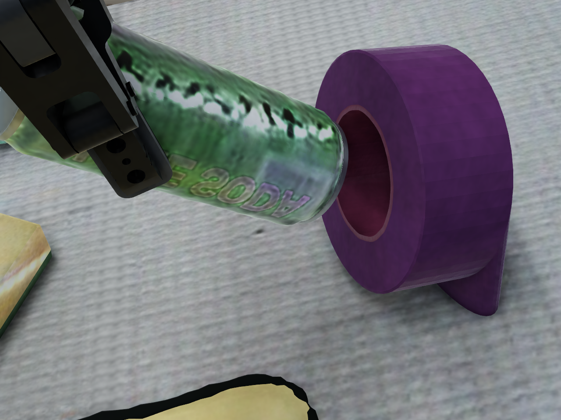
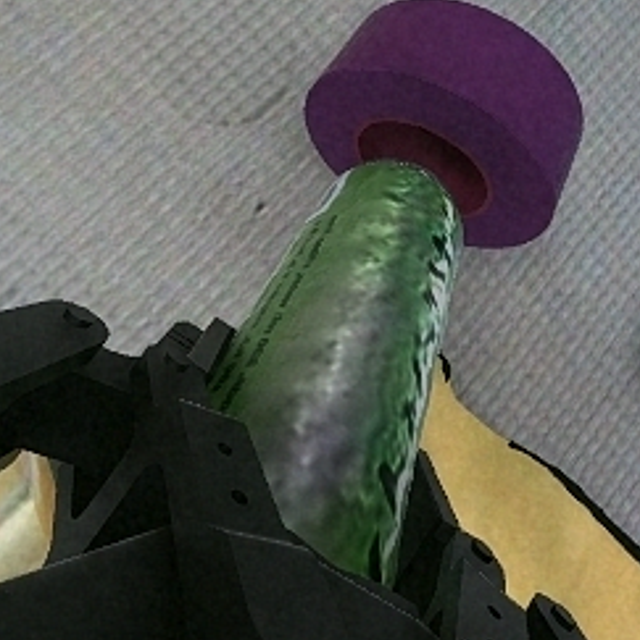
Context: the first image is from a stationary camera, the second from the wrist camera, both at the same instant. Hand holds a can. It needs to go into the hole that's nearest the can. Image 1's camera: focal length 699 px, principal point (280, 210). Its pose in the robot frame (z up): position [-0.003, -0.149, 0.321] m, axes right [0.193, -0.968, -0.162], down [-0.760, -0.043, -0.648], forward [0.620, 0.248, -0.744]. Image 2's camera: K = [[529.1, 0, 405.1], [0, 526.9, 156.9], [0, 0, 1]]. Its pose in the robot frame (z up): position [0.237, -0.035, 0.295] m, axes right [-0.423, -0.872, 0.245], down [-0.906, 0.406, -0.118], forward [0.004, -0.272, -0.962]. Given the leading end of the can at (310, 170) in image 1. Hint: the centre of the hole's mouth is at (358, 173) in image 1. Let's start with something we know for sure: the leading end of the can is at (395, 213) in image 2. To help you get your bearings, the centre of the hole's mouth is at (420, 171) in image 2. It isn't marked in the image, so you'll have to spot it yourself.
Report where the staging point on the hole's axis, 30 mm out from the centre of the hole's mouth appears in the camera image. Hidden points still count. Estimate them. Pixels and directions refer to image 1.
(302, 181)
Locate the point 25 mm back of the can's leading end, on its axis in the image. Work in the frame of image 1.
(268, 156)
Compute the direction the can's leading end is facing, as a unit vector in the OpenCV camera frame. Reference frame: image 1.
[0.78, 0.23, 0.59]
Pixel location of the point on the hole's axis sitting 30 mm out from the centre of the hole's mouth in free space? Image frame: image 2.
(389, 226)
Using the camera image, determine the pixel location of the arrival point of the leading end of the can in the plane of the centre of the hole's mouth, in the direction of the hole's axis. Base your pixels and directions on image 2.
(422, 165)
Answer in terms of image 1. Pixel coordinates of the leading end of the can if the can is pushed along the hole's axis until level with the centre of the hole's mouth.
(359, 164)
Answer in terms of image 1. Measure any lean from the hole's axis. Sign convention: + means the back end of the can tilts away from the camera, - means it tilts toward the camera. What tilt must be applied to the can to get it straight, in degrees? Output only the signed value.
+19
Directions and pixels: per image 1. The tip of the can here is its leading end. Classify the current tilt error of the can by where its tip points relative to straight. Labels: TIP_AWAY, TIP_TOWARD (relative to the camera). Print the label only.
TIP_AWAY
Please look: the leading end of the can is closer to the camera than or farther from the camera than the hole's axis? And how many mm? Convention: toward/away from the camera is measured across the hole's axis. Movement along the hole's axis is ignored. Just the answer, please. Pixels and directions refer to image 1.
2 mm closer
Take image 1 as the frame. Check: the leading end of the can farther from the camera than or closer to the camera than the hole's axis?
Closer
